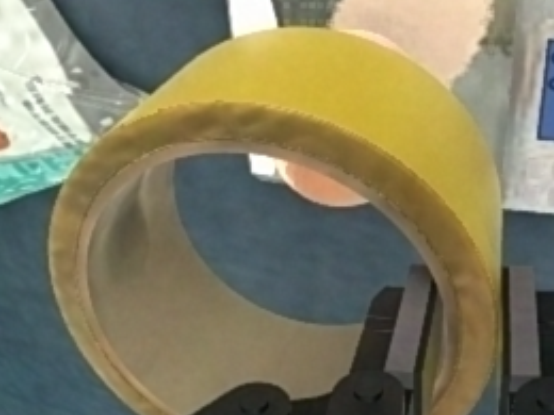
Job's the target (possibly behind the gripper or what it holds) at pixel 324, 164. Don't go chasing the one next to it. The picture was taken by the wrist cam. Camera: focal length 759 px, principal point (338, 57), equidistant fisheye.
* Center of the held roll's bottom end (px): (312, 207)
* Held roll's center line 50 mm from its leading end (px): (258, 316)
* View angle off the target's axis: 41.8 degrees
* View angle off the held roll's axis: 32.4 degrees
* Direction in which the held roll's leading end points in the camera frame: [0.20, -0.31, 0.93]
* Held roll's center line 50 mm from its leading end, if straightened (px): (247, 346)

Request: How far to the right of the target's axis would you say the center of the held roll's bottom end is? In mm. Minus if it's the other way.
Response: 1.8

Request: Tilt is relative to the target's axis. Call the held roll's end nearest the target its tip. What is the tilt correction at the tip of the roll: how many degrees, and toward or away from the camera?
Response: 12.7° toward the camera

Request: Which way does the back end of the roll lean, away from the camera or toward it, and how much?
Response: Toward the camera, 12.7 degrees.
